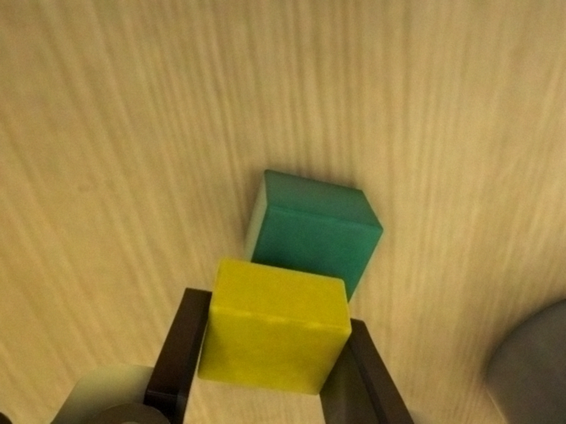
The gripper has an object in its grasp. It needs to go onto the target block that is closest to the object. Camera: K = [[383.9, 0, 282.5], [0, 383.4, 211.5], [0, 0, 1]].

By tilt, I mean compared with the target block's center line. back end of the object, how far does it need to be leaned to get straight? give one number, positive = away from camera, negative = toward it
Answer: -3°
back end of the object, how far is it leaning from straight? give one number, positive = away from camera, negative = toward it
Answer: +3°
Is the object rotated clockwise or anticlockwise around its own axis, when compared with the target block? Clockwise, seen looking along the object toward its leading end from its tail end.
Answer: anticlockwise
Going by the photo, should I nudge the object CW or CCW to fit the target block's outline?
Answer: Nudge it 3° CW.
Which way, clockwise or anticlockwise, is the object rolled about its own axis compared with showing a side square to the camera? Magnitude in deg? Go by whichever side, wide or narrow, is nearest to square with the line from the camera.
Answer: 11° clockwise
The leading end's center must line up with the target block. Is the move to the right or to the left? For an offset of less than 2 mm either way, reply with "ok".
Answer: right
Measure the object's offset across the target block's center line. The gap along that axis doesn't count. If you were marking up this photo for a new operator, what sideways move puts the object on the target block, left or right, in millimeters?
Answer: Right, 13 mm
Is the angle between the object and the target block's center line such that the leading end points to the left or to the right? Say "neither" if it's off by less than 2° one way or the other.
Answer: right
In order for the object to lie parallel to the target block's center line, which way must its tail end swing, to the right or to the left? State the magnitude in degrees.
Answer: 6° right
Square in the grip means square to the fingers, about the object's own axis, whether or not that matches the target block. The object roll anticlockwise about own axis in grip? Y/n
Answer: yes
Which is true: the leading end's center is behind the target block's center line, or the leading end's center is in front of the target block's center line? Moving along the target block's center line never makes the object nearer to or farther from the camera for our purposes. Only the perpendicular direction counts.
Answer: behind
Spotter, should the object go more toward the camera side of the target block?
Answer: Yes
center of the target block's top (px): [311, 263]
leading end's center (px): [272, 303]
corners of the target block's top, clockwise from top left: [267, 205], [386, 229], [346, 310], [241, 294]
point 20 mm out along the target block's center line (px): [322, 313]
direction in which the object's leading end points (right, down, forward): [0.01, -0.57, 0.82]
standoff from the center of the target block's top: 10 mm
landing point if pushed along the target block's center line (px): [270, 278]
